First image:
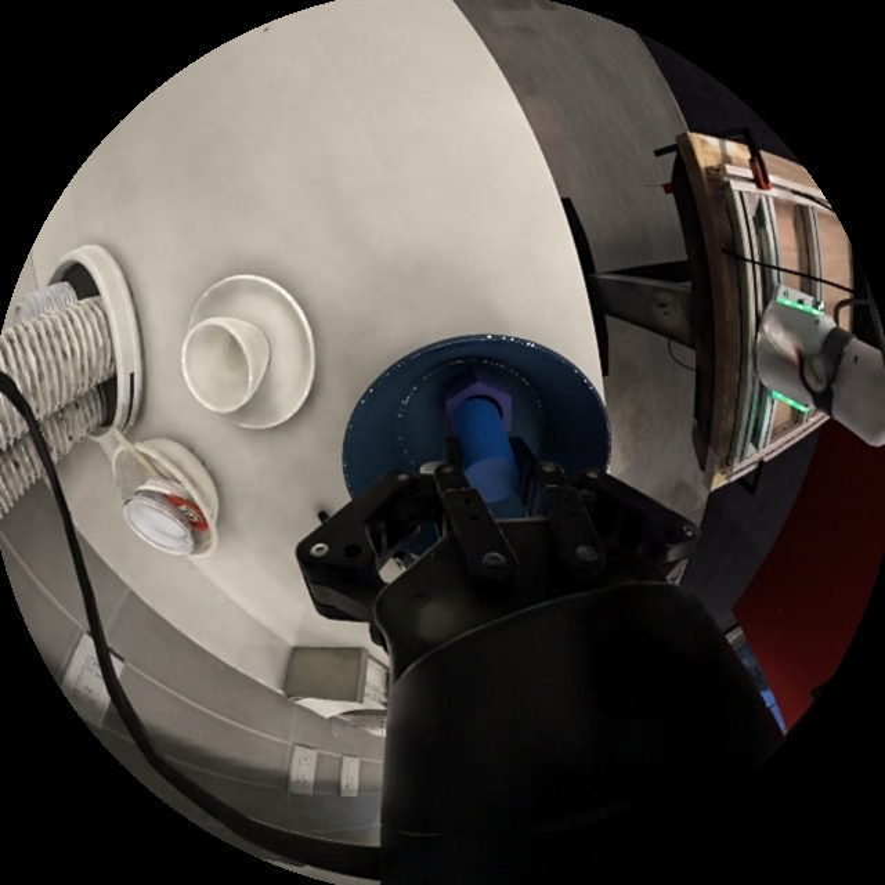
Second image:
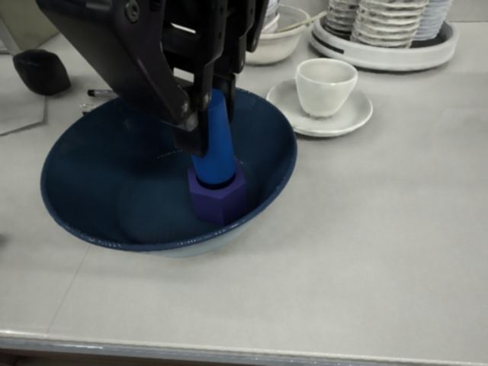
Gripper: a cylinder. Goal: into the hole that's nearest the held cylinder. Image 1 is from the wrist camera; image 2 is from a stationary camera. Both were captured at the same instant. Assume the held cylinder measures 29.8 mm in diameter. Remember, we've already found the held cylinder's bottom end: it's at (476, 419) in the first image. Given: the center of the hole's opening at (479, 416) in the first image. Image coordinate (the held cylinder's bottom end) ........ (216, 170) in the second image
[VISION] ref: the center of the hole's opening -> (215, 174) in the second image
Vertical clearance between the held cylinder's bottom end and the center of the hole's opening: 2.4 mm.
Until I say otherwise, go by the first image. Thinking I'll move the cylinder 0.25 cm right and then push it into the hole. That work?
No. Swing the cylinder's rear end 4 degrees toward the camera, pivoting on its leading end. Then make that move, and slide it straight in.
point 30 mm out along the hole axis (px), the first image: (486, 439)
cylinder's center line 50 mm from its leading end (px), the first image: (487, 469)
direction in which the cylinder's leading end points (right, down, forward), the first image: [-0.03, -0.57, 0.82]
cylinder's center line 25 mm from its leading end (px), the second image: (210, 144)
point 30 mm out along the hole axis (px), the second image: (211, 144)
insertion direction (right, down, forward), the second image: [0.02, 0.67, 0.74]
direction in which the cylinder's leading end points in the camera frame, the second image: [0.10, 0.69, 0.71]
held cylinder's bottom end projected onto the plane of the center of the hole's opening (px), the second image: (216, 172)
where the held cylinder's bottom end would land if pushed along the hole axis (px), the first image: (475, 417)
